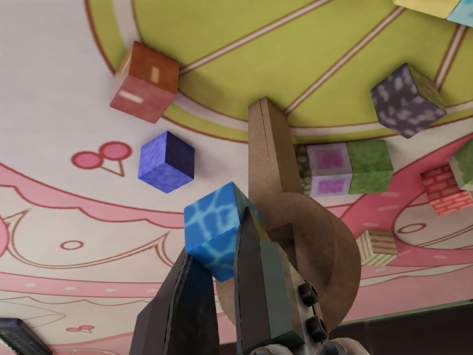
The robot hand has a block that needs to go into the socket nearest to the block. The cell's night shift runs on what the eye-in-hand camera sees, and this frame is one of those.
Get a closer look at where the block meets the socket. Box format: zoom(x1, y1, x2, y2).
zoom(170, 170, 330, 330)
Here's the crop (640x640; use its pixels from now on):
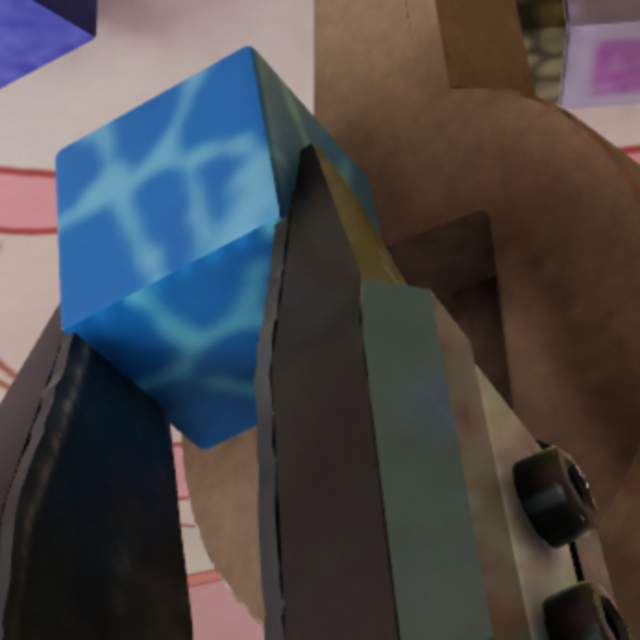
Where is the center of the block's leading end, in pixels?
(289, 312)
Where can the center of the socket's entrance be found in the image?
(398, 355)
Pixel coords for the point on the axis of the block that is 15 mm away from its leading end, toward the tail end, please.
(192, 215)
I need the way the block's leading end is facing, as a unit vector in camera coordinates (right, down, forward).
[0.53, 0.61, 0.59]
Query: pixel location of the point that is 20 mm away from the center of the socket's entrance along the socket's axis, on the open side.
(253, 281)
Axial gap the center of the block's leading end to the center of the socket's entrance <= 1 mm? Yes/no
no
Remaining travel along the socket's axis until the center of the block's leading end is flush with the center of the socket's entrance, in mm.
11.3 mm
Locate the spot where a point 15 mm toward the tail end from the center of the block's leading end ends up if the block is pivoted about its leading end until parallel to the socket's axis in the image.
(171, 252)
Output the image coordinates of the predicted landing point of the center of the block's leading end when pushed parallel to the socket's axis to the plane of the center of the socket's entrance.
(368, 351)
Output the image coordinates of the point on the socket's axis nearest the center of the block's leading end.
(319, 315)
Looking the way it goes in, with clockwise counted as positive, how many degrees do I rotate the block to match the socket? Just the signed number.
+13
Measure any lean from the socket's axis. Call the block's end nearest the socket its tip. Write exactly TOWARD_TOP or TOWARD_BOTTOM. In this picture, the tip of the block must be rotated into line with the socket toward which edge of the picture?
TOWARD_TOP
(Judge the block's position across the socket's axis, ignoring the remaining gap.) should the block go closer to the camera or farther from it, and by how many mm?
closer to the camera, 3.3 mm
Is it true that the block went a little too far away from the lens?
Yes
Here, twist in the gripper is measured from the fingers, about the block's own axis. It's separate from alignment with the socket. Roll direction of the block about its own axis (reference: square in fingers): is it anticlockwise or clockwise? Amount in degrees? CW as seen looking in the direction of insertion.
1° clockwise
